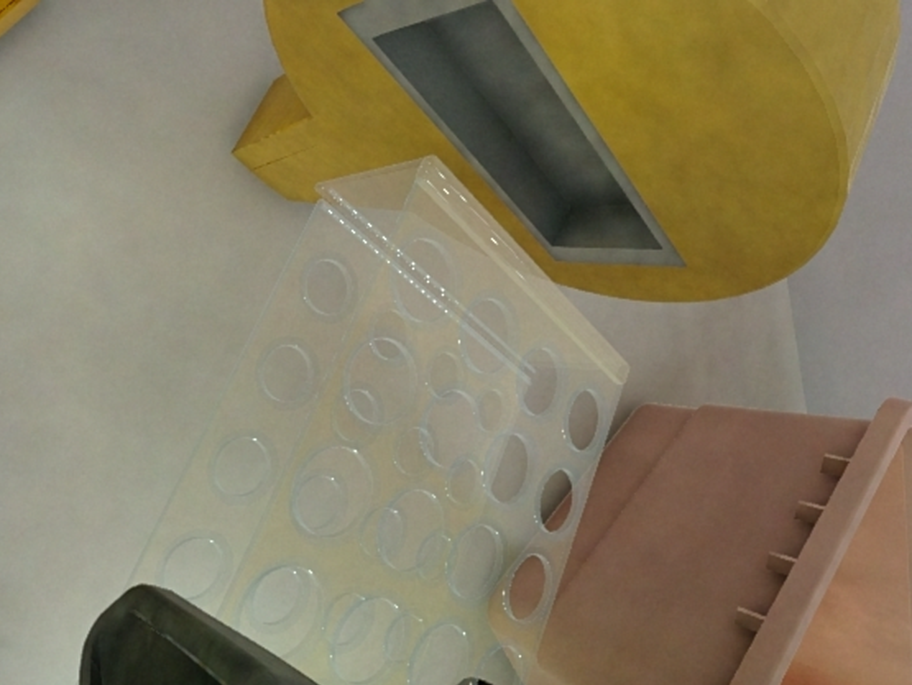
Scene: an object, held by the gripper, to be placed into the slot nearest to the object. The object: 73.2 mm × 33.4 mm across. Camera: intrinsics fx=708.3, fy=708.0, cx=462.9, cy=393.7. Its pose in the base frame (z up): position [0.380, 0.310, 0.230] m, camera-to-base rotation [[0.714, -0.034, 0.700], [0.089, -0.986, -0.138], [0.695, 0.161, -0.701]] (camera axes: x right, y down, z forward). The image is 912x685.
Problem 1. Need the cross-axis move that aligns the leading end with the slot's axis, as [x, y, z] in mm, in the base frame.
[-2.4, 1.3, -2.9]

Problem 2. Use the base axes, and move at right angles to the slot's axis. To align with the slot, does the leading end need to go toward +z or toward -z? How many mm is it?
3 mm -z

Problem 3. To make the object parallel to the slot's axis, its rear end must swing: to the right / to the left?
left

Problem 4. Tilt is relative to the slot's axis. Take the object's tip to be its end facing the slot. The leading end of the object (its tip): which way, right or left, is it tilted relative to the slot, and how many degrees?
Left, 3°

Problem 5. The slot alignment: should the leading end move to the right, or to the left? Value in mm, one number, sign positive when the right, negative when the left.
-4

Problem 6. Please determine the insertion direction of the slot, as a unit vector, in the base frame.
[0.47, 0.88, 0.00]

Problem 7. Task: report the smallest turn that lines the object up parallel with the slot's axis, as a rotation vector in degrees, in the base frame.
[5, -3, 1]

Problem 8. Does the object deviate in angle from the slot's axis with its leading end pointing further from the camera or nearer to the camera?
further

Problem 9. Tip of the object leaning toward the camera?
No
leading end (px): [487, 281]
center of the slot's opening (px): [529, 152]
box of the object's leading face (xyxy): [315, 151, 632, 365]
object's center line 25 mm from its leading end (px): [445, 386]
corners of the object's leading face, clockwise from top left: [315, 180], [435, 151], [632, 365], [519, 360]
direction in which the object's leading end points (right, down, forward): [0.35, -0.89, 0.28]
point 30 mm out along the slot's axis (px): [473, 267]
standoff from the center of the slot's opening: 32 mm
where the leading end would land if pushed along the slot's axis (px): [545, 159]
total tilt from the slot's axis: 6°
